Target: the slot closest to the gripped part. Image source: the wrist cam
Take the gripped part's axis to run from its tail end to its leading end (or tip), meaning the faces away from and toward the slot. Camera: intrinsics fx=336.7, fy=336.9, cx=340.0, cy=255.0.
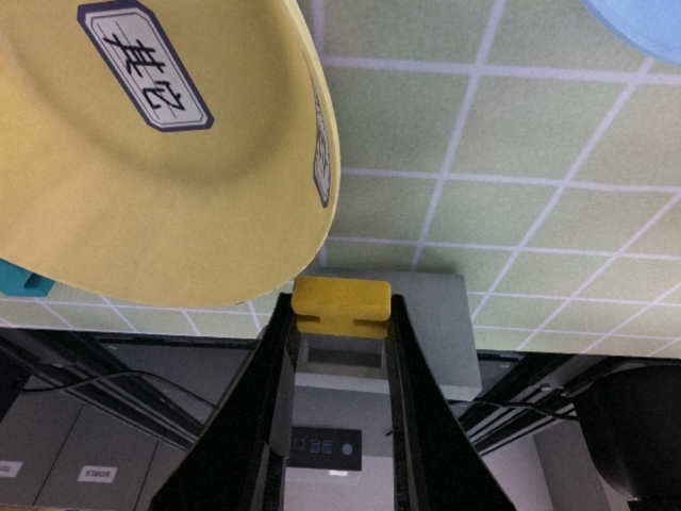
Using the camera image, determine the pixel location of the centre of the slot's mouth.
(343, 351)
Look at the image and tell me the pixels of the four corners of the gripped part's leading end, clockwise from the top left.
(303, 307), (386, 314), (385, 339), (298, 332)
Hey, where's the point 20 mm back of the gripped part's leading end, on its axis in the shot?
(341, 294)
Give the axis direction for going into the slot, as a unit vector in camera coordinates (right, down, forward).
[0.03, 0.63, 0.78]
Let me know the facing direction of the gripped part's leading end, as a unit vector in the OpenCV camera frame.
[0.03, 0.64, 0.76]
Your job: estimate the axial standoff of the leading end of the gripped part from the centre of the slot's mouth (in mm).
22 mm
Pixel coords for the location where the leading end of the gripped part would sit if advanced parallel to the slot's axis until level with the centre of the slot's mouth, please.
(344, 347)
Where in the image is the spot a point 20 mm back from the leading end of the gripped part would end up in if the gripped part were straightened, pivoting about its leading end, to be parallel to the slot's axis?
(341, 295)
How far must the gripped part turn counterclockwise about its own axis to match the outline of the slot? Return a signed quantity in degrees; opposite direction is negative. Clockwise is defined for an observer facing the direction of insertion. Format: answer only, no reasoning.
1
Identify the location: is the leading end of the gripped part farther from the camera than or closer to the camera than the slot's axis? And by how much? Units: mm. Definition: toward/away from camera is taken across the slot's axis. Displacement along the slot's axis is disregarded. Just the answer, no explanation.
Farther, 2 mm
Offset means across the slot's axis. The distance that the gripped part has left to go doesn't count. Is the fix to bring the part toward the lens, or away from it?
Toward the lens, 2 mm.
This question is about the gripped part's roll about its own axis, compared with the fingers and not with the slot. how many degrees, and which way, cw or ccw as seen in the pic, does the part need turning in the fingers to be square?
4° ccw
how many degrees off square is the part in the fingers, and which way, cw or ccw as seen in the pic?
4° cw
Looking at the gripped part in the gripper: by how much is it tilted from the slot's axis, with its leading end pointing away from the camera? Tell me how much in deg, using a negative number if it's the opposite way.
-1
